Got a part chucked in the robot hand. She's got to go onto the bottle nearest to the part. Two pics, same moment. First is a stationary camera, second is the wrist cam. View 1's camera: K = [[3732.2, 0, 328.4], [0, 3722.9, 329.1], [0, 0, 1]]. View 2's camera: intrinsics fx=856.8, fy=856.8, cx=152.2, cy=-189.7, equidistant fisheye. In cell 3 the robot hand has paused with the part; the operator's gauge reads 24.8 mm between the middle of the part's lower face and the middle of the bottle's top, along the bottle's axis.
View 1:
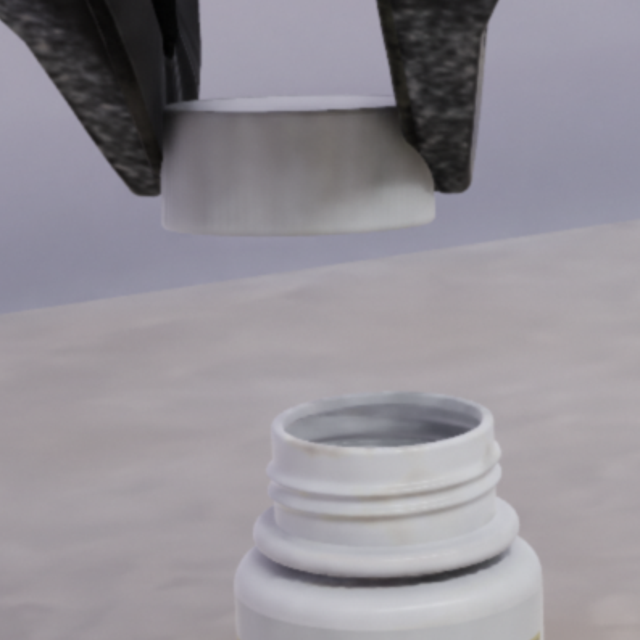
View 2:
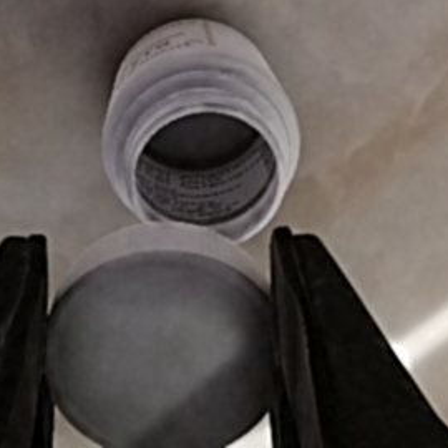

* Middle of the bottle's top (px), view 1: [382, 419]
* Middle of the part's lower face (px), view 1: [298, 223]
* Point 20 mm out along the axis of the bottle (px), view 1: [375, 241]
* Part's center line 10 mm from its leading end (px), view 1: [295, 128]
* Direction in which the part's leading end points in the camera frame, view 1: [0.03, 0.99, 0.12]
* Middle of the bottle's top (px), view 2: [206, 179]
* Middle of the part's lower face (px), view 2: [164, 324]
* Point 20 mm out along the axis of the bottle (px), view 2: [213, 228]
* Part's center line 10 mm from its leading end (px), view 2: [164, 354]
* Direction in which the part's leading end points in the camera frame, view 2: [0.02, 0.22, 0.98]
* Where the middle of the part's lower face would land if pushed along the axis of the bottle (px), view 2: [164, 249]
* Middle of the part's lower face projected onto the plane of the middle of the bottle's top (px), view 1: [307, 449]

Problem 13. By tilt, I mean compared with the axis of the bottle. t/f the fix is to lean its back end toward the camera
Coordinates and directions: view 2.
false

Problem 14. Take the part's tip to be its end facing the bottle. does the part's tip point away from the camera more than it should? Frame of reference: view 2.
yes

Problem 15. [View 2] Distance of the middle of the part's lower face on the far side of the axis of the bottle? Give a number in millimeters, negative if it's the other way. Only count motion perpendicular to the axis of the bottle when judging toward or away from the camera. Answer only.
11.4

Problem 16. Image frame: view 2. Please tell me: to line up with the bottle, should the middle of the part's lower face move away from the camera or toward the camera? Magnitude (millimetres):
Toward, 11.4 mm
